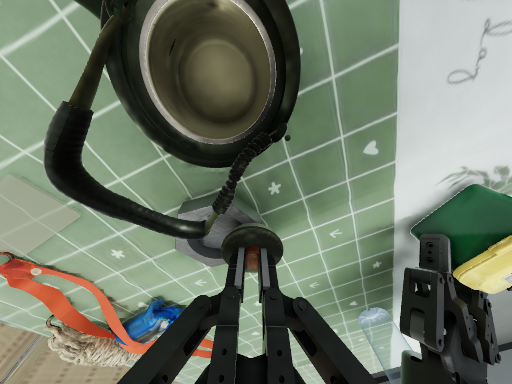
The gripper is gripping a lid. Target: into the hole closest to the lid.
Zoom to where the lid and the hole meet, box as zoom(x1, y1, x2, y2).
zoom(150, 100, 350, 300)
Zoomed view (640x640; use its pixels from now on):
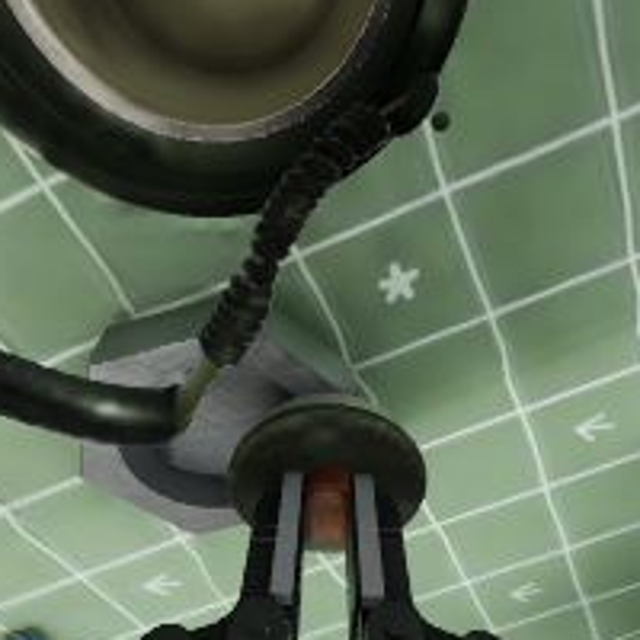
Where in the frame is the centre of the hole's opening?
(217,443)
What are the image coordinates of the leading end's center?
(327,453)
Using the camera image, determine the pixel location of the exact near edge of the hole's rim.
(213,366)
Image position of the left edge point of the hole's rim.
(117,445)
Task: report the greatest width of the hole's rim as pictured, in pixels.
197
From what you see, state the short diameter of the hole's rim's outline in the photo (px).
141
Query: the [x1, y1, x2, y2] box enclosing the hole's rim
[117, 366, 313, 507]
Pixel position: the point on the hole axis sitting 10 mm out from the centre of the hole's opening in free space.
(214,468)
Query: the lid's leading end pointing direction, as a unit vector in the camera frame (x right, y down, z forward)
[-0.01, -0.48, 0.88]
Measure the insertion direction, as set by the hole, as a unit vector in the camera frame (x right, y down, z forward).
[-0.10, -0.50, 0.86]
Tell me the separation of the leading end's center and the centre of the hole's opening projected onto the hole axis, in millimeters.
4
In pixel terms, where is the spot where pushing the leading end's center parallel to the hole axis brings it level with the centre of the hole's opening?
(326,443)
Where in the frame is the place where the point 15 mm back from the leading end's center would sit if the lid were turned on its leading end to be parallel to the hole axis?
(331,491)
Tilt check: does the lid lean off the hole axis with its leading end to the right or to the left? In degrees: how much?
5 degrees right
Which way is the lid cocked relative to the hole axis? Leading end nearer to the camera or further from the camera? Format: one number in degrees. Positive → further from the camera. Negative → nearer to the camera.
1
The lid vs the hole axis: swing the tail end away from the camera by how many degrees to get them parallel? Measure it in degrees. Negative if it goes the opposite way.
1
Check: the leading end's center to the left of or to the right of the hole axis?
Right
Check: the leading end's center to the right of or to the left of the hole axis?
Right
